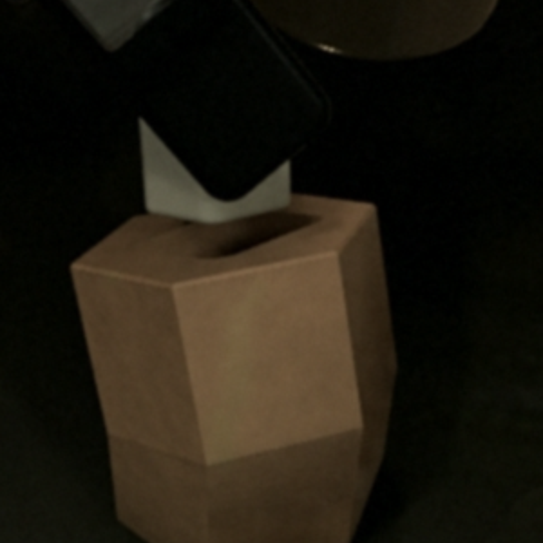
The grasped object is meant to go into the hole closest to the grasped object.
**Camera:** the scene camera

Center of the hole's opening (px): (227, 232)
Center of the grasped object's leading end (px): (219, 209)
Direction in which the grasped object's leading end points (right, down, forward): [-0.01, 0.94, 0.35]
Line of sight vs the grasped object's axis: 76°
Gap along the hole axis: 3.2 mm
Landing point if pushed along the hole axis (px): (223, 230)
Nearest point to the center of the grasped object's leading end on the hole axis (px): (223, 212)
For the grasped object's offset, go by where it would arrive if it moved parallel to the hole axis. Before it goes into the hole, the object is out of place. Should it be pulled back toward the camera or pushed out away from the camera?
Pulled back
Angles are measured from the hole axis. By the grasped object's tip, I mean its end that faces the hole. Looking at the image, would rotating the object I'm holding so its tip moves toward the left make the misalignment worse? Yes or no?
Yes
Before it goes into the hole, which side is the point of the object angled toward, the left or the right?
It's angled toward the left.
